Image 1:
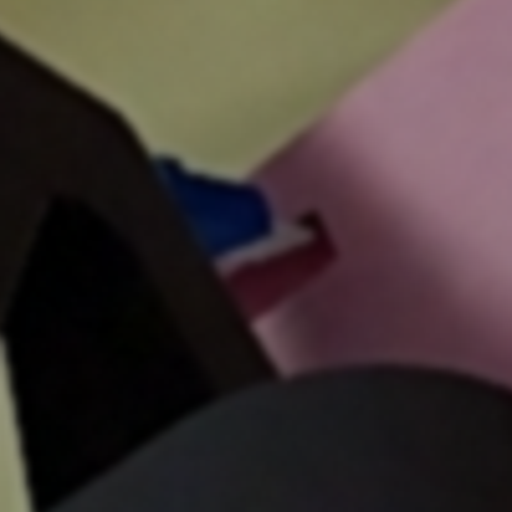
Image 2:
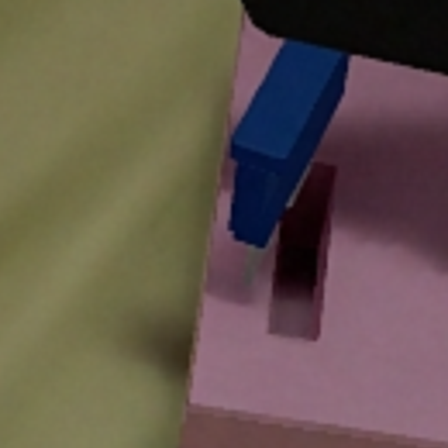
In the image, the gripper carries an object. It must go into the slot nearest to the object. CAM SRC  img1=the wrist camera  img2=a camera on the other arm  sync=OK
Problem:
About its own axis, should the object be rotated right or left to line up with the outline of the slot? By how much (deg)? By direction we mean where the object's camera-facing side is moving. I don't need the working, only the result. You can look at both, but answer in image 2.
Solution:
right, 15.5°
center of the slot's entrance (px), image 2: (303, 247)
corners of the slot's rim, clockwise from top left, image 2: (287, 158), (337, 165), (319, 341), (266, 333)

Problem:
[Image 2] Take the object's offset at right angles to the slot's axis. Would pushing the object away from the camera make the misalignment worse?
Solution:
Yes

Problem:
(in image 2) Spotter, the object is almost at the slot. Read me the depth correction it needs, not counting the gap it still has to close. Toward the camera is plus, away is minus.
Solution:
+1.7 mm
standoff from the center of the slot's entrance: 0.01 cm
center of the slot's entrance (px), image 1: (226, 309)
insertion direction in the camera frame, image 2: [0.00, 0.61, 0.79]
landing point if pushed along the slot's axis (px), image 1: (233, 267)
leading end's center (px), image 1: (231, 267)
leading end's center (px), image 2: (277, 225)
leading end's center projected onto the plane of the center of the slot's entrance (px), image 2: (277, 226)
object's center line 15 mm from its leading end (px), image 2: (297, 96)

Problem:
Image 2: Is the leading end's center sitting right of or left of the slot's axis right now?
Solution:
left

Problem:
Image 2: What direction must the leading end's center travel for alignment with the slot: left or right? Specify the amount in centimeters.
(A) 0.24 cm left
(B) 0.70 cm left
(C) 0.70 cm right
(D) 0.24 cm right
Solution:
D
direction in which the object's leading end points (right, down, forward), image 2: [0.02, 0.61, 0.79]
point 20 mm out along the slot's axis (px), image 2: (339, 73)
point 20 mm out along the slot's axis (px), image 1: (27, 281)
